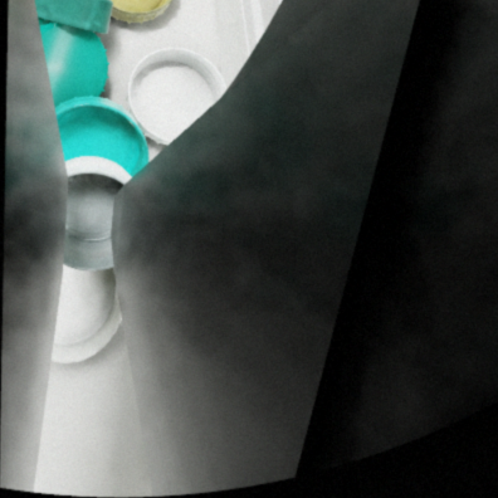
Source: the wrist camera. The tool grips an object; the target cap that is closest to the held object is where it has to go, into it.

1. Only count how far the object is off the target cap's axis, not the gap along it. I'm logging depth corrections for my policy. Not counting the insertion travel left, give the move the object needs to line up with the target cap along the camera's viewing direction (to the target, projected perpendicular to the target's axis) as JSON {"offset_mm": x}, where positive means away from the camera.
{"offset_mm": 5.0}

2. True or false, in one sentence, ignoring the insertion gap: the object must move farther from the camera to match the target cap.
True, it must move farther from the camera.

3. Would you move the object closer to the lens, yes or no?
No
